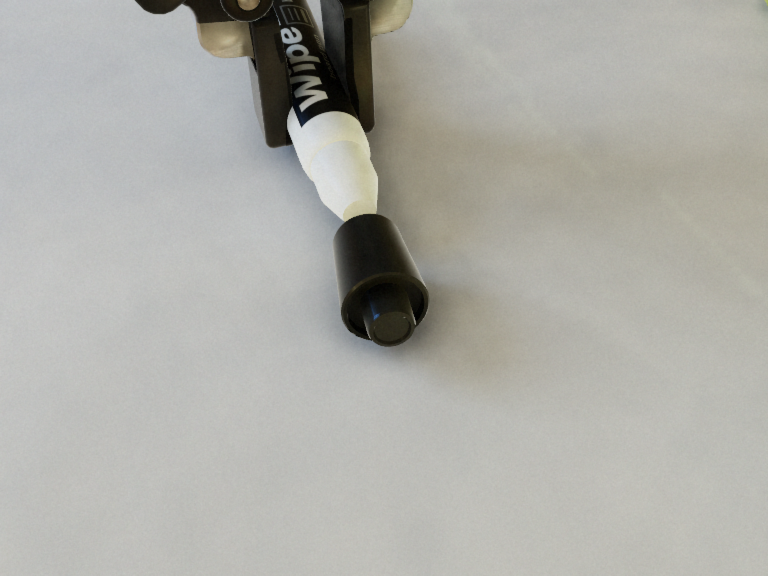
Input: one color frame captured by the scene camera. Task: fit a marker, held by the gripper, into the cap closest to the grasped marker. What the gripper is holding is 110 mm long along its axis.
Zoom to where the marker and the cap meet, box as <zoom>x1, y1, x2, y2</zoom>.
<zoom>260, 100, 470, 310</zoom>
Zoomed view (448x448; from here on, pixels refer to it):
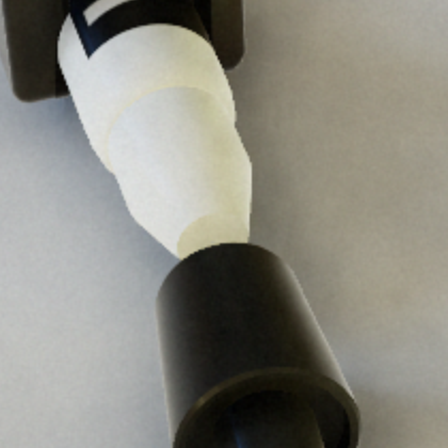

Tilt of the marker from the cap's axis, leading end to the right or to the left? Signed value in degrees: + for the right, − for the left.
4

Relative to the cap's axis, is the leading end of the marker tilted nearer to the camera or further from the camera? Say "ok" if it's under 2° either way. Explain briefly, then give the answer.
Leading end at x=212, y=241
30 mm back along its center line: x=145, y=79
If it were straight, that would be at x=168, y=89
The difference has a component of 17.6 px nearer to the camera
At about 7.18 px/mm, that's 17.6 / 7.18 = 2.5 mm
Its rear end leans asin(2.5 / 30) = 5° that way, so its leading end points further from the camera
=> further
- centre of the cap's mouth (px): x=226, y=301
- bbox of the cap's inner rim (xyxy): [157, 244, 294, 355]
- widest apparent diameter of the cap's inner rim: 139 px
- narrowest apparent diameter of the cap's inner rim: 108 px
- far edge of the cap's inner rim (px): x=241, y=352
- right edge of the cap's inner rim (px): x=293, y=281
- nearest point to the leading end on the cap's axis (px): x=209, y=242
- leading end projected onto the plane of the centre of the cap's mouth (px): x=229, y=300
